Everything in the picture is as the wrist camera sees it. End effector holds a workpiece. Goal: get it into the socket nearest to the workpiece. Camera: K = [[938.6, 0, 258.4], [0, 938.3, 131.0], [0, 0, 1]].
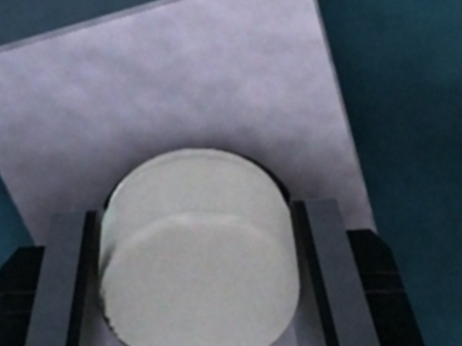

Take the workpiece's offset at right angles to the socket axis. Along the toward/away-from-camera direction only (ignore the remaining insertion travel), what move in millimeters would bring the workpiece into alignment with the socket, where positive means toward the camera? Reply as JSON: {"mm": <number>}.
{"mm": -2.1}
